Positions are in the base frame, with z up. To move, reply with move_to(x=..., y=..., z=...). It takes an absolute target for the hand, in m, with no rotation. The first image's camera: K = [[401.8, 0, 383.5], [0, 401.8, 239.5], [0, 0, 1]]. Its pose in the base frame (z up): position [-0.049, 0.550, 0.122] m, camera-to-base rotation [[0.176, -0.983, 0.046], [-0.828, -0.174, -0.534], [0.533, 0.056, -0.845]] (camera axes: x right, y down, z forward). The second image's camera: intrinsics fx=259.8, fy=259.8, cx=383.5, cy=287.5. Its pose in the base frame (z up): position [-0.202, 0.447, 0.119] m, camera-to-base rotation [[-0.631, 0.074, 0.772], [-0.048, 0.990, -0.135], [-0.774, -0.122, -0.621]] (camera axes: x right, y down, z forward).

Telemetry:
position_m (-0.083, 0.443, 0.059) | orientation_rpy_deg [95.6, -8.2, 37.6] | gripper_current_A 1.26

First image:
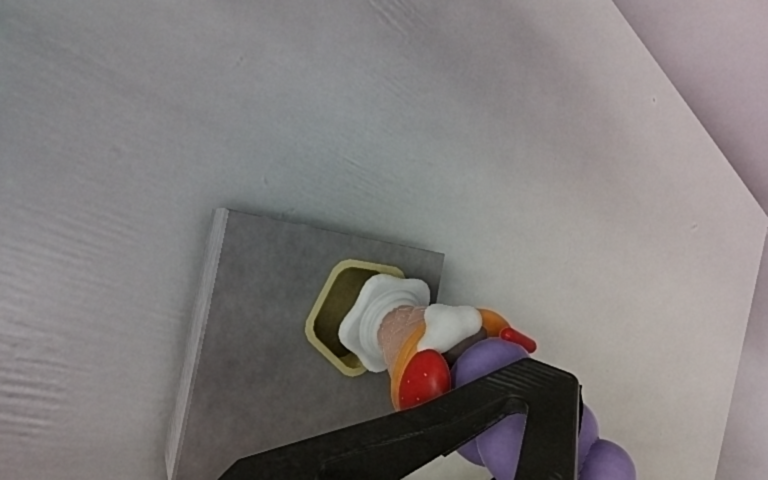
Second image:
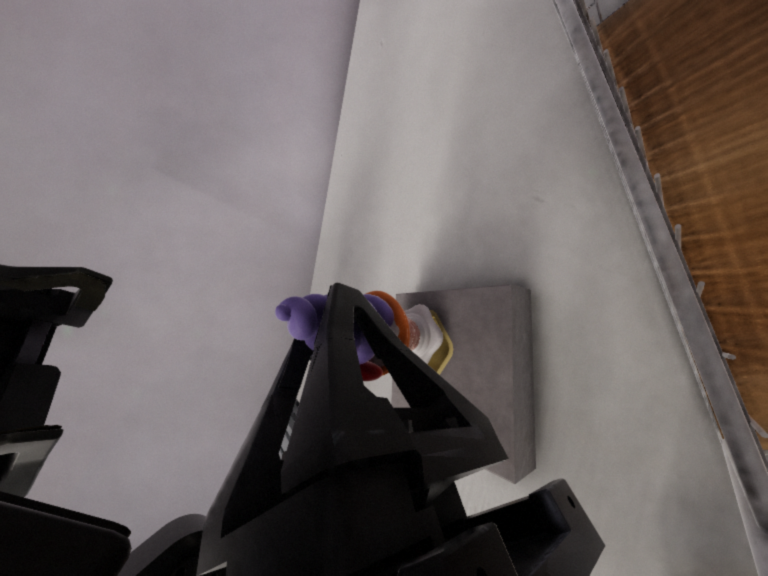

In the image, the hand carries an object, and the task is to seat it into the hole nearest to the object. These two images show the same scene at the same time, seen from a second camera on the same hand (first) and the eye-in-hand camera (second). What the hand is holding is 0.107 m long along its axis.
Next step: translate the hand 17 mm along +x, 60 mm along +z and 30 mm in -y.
move_to(x=-0.066, y=0.413, z=0.119)

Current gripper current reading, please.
1.26 A

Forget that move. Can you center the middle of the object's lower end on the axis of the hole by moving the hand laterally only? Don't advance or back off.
move_to(x=-0.083, y=0.450, z=0.059)
